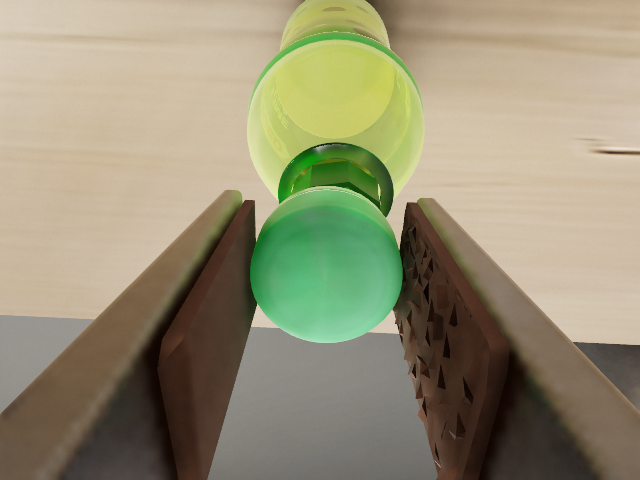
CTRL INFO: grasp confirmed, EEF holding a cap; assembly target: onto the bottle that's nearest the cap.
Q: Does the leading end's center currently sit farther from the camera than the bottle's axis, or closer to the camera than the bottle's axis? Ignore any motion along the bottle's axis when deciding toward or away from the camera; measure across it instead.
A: Closer
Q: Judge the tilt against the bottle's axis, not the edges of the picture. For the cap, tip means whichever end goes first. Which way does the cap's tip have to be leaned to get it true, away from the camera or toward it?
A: Toward
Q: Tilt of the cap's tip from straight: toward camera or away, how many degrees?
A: Away, 13°
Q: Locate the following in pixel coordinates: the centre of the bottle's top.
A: [336, 223]
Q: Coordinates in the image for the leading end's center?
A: [326, 249]
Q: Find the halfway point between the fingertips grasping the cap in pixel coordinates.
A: [326, 255]
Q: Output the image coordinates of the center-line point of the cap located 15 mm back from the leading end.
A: [325, 282]
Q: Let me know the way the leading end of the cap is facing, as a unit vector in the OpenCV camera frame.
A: [0.03, -0.39, 0.92]
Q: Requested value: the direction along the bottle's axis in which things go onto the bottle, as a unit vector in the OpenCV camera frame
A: [0.03, -0.59, 0.81]
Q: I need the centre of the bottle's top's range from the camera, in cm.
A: 10.8 cm
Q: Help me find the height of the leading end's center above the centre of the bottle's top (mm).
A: 15.1 mm
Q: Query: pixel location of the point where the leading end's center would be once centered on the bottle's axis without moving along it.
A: [336, 261]
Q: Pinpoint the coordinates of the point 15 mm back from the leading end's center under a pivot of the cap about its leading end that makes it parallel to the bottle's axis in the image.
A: [325, 297]
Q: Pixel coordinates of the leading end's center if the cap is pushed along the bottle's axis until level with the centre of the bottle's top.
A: [327, 212]
